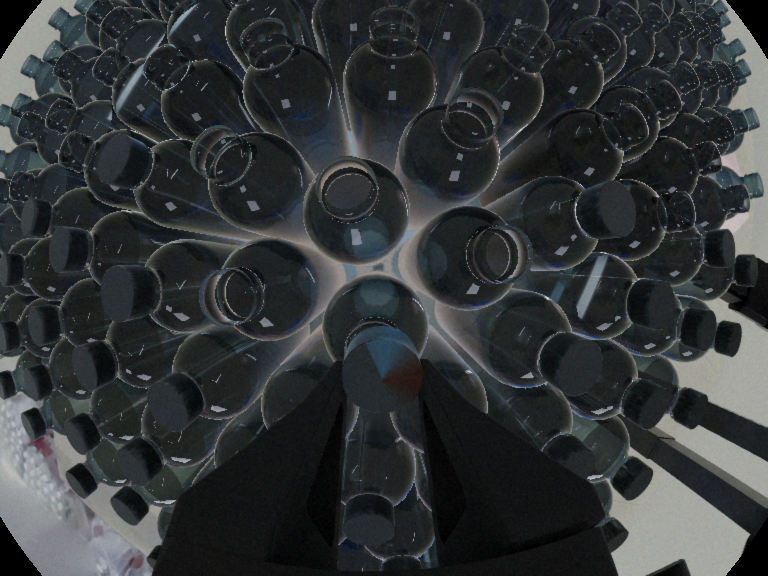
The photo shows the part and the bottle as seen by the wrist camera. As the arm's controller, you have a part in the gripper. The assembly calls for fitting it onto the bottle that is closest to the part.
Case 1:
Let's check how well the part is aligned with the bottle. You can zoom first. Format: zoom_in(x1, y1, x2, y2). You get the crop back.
zoom_in(300, 290, 440, 430)
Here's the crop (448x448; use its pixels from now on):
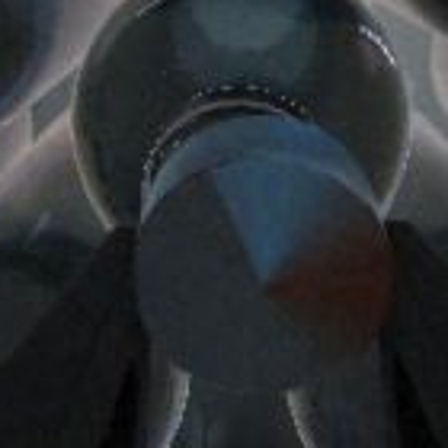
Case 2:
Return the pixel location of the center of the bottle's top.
[237, 213]
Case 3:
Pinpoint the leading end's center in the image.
[261, 226]
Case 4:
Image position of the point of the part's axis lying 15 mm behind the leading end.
[262, 277]
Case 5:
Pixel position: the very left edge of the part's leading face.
[145, 224]
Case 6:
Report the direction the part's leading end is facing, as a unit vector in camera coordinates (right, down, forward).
[-0.02, -0.14, 0.99]
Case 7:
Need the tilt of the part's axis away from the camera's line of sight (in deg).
21 degrees
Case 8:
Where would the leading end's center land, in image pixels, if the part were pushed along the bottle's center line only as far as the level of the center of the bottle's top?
[260, 216]
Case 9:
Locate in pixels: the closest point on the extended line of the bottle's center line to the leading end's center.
[237, 222]
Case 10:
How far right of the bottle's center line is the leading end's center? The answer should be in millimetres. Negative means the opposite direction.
2.9
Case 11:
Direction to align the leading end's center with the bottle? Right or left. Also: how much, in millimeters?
Left, 2.9 mm
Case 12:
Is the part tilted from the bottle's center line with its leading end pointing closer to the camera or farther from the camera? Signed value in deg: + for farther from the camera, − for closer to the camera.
-4
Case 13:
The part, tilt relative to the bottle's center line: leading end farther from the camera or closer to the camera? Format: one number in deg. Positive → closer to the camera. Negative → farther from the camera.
4
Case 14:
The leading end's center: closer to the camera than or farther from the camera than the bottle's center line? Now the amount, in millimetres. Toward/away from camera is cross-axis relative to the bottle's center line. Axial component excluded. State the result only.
Farther, 0.4 mm
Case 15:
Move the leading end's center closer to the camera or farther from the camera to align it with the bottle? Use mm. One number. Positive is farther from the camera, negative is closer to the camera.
-0.4
